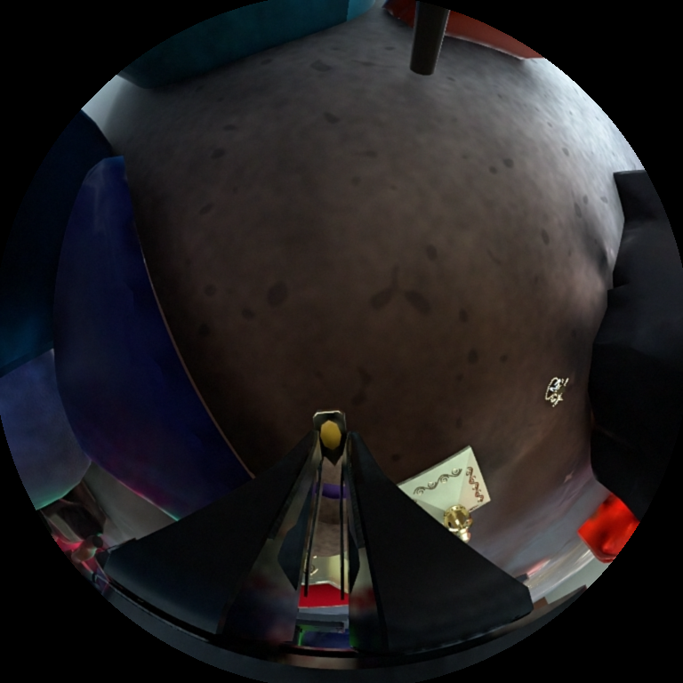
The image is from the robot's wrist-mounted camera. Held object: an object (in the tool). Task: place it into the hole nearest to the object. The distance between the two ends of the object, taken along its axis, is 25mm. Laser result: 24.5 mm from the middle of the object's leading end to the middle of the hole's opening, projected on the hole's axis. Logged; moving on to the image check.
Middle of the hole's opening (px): (332, 491)
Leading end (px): (335, 465)
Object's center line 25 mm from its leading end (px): (328, 410)
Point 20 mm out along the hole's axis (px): (340, 463)
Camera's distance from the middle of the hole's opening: 12.5 cm
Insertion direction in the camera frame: [-0.19, 0.96, 0.21]
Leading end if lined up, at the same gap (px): (342, 455)
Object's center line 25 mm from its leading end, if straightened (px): (347, 414)
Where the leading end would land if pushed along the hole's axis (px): (325, 501)
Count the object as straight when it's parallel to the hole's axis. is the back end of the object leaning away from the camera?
yes
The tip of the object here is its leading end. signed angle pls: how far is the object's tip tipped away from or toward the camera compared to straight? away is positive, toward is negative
-5.3°
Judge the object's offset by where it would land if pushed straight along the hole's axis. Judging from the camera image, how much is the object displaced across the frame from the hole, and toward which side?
1.9 mm toward the left
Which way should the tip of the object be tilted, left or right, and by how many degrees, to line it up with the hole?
Left, 17.1 degrees
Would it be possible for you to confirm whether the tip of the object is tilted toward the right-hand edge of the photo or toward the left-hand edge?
It is tilted toward the right-hand edge.
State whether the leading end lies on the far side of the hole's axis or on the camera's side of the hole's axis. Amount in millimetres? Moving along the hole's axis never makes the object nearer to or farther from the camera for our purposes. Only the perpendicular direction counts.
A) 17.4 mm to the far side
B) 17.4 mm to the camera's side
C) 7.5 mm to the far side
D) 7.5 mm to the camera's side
D
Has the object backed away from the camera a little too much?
No
